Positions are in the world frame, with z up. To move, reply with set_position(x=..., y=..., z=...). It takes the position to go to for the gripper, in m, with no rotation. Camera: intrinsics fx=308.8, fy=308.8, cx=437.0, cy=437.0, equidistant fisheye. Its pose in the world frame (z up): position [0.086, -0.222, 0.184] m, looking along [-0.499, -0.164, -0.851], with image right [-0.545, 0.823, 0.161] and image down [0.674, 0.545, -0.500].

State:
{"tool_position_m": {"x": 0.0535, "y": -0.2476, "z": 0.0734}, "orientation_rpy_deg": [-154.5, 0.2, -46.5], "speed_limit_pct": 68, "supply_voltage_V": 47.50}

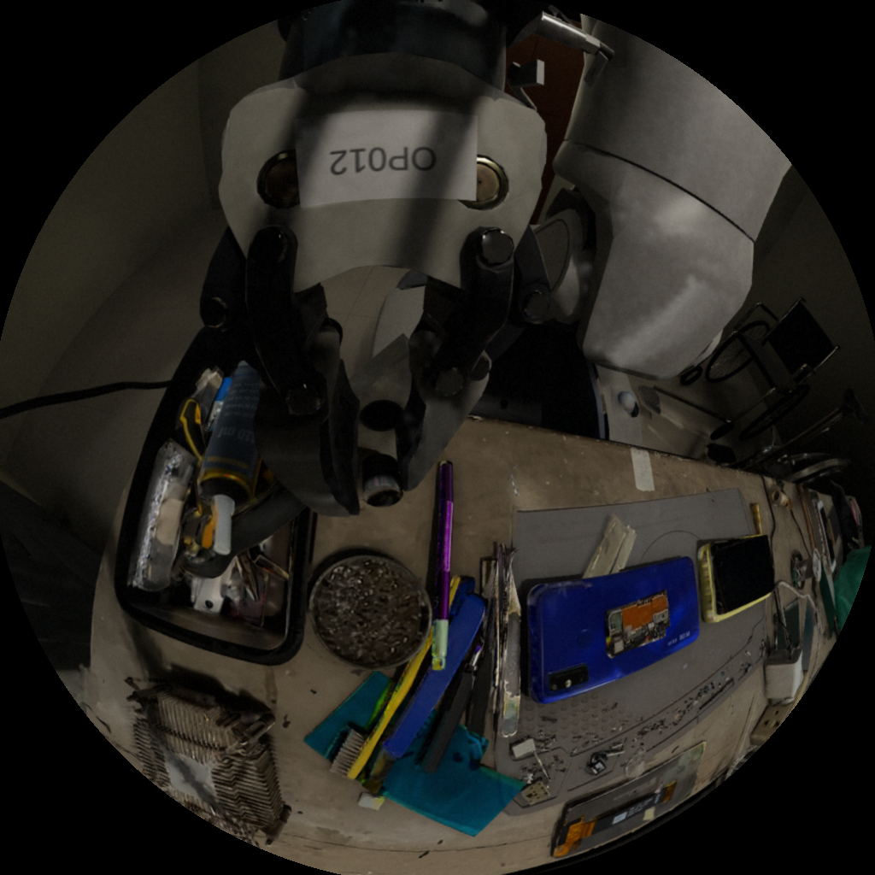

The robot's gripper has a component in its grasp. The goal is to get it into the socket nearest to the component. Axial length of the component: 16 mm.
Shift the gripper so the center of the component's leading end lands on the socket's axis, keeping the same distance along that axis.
set_position(x=0.0518, y=-0.2443, z=0.0700)
